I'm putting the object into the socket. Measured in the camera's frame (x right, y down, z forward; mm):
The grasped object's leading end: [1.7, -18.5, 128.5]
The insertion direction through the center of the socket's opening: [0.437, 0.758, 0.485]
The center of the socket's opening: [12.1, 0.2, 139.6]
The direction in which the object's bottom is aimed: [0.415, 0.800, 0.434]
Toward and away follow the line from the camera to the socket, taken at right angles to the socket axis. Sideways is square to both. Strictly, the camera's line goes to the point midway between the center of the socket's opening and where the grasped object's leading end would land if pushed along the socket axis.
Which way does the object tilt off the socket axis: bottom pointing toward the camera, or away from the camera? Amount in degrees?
toward, 3°
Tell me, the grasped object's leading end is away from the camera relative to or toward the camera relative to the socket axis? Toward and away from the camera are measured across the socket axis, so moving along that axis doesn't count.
away
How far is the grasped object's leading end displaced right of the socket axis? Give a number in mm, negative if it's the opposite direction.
0.3
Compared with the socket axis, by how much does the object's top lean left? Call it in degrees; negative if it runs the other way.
-2
